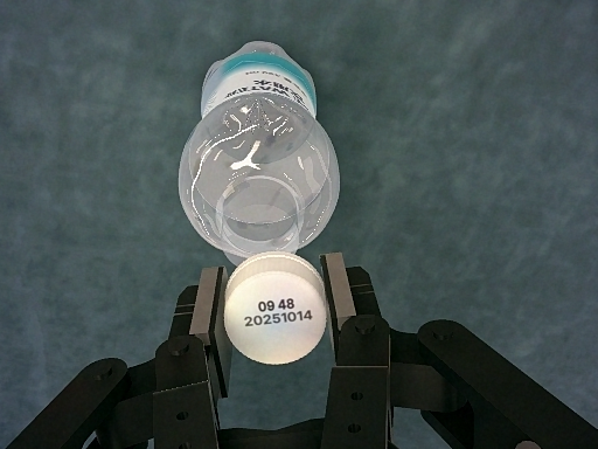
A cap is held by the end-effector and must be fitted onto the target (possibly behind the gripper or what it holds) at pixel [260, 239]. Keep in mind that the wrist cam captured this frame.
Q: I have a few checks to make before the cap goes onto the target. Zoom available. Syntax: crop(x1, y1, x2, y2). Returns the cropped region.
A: crop(180, 140, 440, 400)
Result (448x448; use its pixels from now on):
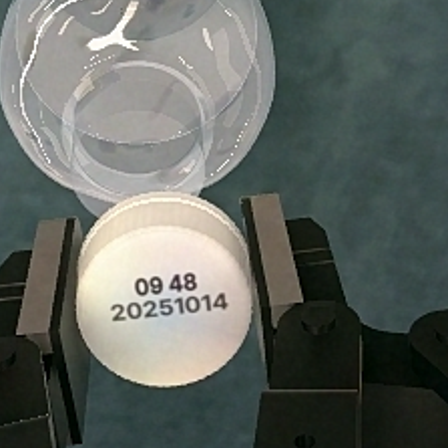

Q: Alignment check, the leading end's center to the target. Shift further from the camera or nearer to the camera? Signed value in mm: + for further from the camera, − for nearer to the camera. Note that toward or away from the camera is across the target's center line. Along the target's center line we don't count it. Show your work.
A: Leading end at [164, 272], target at [138, 171]
Gap along the axis ≈ 17.7 mm
Pushed straight on, it lands at [162, 220]
Its miss has a component of 49.8 px further from the camera
Scale that way ≈ 4.67 px/mm
Offset = 49.8 / 4.67 = 10.7 mm
Answer: -10.7

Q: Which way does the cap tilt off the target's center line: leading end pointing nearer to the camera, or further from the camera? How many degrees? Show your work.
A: If it were straight, the cap would be seen about 34° from end-on
It's seen about 24° from end-on
Its tail end leans 34 - 24 = 10° nearer to the camera, so its leading end points further from the camera
Answer: Further, 10°

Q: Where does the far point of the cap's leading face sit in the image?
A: [166, 351]

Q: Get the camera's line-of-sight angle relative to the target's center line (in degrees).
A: 29°

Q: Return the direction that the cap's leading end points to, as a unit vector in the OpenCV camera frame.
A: [-0.03, -0.31, 0.95]

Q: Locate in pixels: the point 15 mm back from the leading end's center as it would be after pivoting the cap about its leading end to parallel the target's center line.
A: [167, 324]
